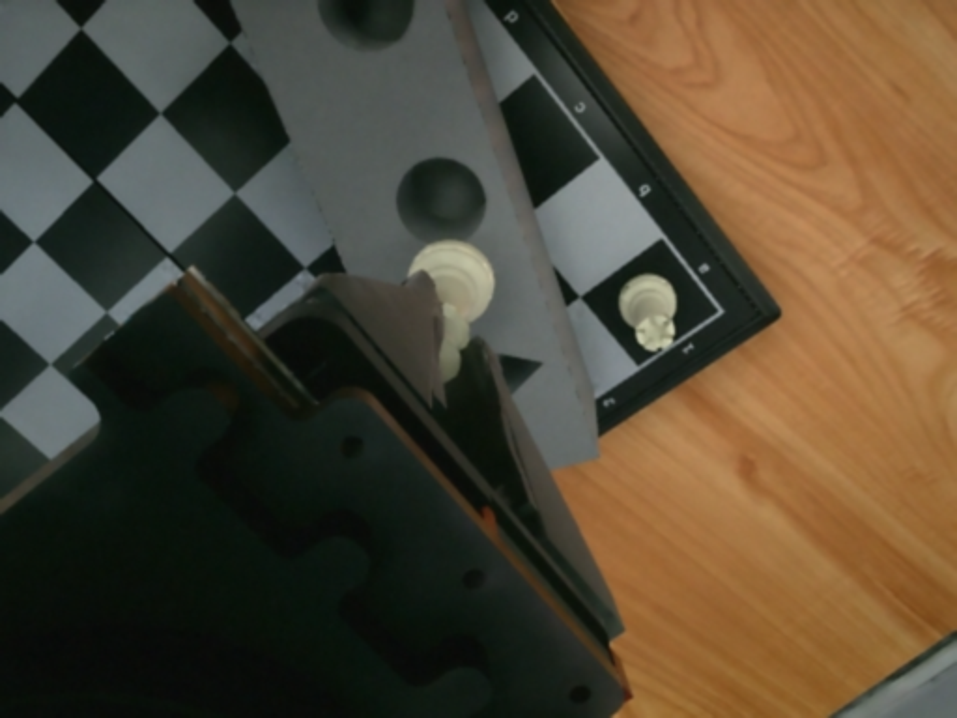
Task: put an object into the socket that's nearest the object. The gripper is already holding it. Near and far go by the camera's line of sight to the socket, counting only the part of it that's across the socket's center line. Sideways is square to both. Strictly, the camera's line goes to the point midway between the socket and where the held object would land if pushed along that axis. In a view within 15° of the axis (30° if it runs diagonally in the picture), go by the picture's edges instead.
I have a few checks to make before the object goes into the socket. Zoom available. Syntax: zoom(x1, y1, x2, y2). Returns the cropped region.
zoom(370, 130, 630, 390)
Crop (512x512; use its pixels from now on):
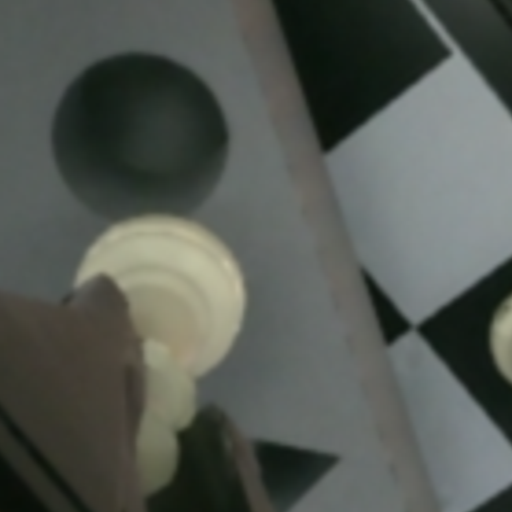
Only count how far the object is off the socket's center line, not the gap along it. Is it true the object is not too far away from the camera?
No
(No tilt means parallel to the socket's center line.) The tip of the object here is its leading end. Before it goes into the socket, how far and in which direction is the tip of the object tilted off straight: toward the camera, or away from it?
5° toward the camera
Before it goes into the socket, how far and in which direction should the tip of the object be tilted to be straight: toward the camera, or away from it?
5° away from the camera
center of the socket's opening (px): (139, 141)
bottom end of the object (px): (161, 291)
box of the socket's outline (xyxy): [51, 53, 228, 227]
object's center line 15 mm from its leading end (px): (144, 349)
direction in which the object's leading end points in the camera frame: [0.10, -0.50, 0.86]
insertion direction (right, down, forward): [0.08, -0.42, 0.90]
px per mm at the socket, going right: 7.7
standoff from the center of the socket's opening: 30.4 mm
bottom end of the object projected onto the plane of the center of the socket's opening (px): (186, 214)
